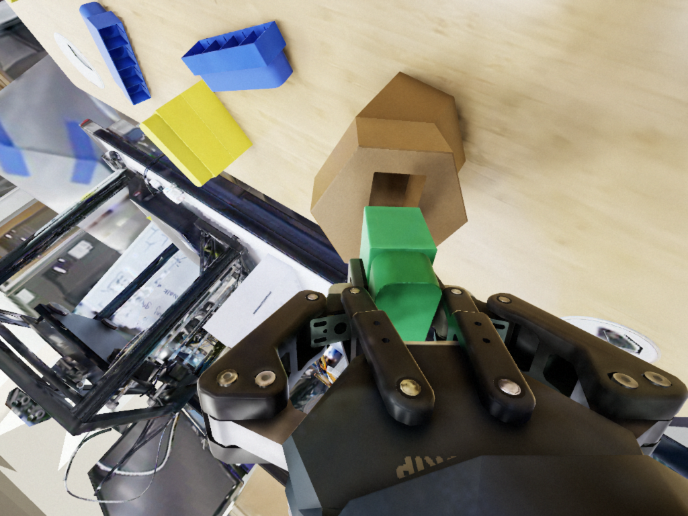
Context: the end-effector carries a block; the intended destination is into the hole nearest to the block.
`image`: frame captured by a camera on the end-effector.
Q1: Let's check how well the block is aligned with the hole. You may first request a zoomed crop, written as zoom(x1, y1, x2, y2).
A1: zoom(210, 140, 500, 430)
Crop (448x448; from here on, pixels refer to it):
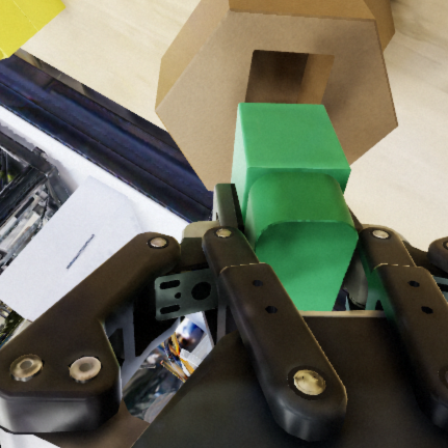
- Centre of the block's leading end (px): (270, 171)
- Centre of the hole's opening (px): (278, 119)
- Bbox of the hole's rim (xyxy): [233, 49, 335, 174]
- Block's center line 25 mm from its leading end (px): (278, 214)
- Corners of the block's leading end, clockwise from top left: (238, 102), (324, 104), (295, 226), (226, 225)
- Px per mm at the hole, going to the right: 2.3
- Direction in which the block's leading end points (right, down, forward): [-0.01, -0.64, 0.77]
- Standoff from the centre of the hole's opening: 27 mm
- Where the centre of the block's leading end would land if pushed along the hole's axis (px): (263, 130)

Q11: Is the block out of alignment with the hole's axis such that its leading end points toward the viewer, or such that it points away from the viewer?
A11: Away

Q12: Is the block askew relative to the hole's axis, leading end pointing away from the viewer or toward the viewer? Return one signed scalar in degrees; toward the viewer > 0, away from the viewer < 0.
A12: -4

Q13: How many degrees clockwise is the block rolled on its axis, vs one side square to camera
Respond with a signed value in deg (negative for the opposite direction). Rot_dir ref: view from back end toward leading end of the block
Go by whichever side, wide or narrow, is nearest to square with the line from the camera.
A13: 16

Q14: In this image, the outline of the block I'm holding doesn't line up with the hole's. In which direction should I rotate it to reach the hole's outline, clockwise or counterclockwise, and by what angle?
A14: Clockwise, 2°.

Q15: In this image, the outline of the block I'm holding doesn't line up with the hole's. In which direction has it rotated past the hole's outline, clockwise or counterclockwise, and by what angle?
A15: Counterclockwise, 2°.

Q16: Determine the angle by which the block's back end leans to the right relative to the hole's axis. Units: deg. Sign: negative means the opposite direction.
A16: 1

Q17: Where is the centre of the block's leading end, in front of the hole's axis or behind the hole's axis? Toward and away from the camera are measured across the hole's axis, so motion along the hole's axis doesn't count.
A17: Behind

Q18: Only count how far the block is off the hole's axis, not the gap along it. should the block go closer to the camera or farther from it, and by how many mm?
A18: closer to the camera, 4 mm
